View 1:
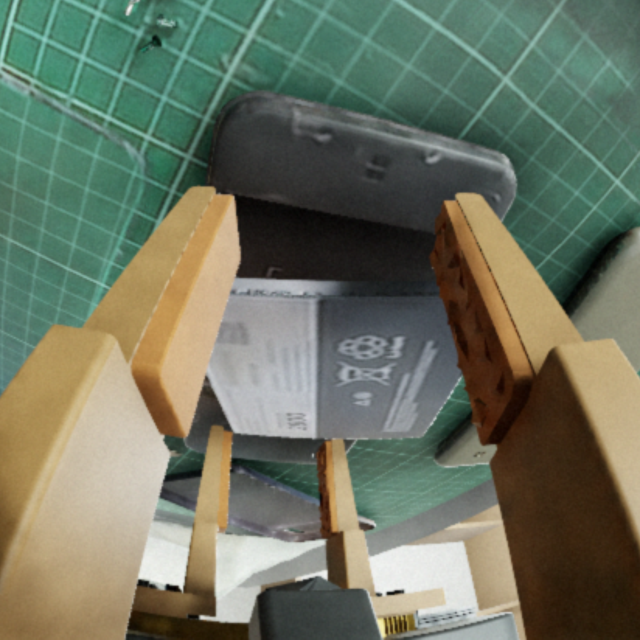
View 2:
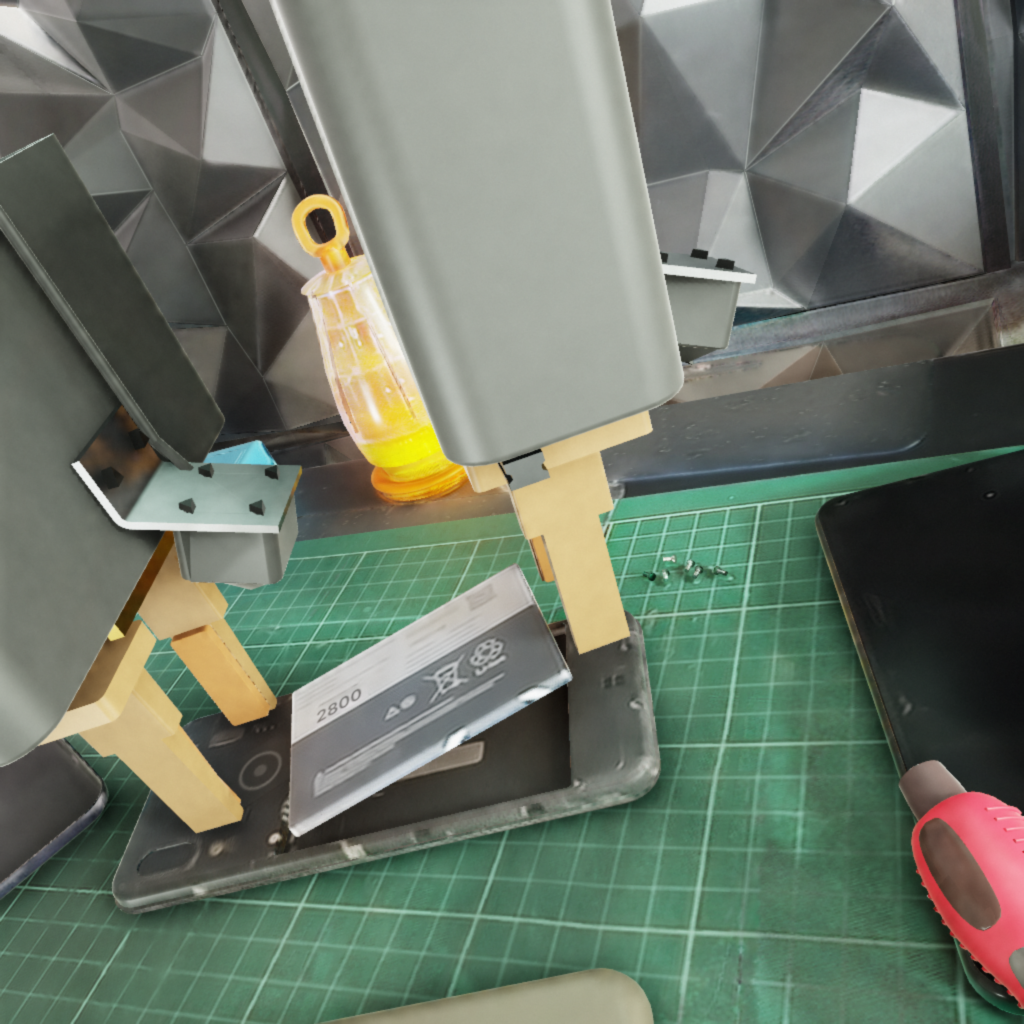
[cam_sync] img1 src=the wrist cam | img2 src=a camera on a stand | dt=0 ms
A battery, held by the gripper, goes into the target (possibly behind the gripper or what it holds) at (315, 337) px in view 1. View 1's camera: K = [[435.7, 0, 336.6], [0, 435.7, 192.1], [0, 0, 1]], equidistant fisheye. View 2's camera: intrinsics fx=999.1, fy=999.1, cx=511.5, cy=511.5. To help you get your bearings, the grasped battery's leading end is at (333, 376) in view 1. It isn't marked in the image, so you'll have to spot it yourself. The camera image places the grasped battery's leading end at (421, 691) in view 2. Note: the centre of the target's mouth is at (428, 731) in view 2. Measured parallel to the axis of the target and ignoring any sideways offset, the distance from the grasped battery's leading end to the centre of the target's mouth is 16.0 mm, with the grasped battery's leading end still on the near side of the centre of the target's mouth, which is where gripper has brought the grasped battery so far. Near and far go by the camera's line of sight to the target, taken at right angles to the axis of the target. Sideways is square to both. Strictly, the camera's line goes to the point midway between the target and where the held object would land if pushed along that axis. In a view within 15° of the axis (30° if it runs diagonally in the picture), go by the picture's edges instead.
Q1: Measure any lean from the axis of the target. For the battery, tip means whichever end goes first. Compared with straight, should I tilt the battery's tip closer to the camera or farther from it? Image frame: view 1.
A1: Farther from the camera.

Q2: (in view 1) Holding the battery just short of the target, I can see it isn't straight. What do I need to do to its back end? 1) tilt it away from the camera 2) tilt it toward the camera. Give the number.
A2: 2

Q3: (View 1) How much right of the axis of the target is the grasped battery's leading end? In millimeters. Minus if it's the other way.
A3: 4

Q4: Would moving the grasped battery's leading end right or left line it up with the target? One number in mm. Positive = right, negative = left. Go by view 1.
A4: -4

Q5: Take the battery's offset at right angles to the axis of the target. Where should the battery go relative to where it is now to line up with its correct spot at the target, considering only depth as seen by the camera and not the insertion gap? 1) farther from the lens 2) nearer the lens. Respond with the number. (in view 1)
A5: 1

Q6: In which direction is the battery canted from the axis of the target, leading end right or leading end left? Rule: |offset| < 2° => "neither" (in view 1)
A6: Right

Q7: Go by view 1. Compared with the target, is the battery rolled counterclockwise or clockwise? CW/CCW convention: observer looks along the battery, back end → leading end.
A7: Counterclockwise

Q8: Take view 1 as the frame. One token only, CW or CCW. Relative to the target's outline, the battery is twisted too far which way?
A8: CCW
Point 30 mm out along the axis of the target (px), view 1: (322, 436)
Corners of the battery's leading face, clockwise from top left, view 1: (173, 267), (505, 278), (421, 427), (234, 422)
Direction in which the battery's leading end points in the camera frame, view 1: [0.01, -0.64, 0.77]
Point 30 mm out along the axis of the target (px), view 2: (383, 652)
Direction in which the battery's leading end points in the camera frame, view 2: [0.48, 0.77, 0.43]
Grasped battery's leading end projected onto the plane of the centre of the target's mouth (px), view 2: (444, 733)
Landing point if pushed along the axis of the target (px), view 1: (328, 326)

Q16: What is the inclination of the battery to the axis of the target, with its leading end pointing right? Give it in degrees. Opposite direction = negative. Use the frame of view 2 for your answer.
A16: 6
